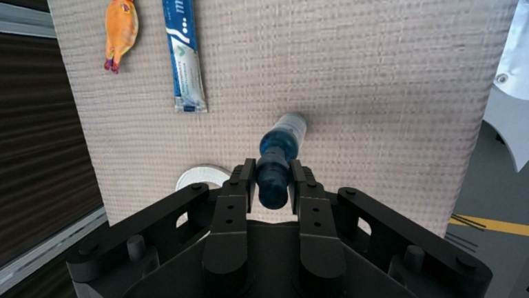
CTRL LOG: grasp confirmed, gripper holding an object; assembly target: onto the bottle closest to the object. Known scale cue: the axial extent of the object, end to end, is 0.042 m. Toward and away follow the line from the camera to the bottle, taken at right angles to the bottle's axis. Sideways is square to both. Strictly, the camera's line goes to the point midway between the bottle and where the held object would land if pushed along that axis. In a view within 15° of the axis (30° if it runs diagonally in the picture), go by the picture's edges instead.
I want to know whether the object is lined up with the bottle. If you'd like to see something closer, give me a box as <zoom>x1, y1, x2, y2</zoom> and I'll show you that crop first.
<zoom>210, 120, 310, 220</zoom>
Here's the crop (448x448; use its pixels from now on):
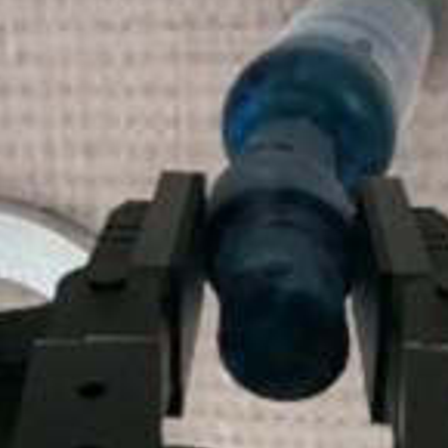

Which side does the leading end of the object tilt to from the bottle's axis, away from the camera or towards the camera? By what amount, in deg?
away, 6°

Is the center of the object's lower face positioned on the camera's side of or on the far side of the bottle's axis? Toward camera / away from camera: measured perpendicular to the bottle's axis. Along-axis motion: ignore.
camera's side

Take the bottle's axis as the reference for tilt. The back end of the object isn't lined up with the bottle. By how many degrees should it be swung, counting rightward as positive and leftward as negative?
-11°

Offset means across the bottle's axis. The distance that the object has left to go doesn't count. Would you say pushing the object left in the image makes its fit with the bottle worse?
No

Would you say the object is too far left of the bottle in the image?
No
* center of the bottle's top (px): x=272, y=189
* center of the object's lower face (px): x=278, y=215
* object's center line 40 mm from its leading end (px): x=275, y=337
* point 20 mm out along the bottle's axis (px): x=245, y=232
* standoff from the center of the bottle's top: 0.018 m
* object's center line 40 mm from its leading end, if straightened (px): x=211, y=333
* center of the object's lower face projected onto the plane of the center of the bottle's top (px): x=300, y=178
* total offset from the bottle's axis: 0.006 m
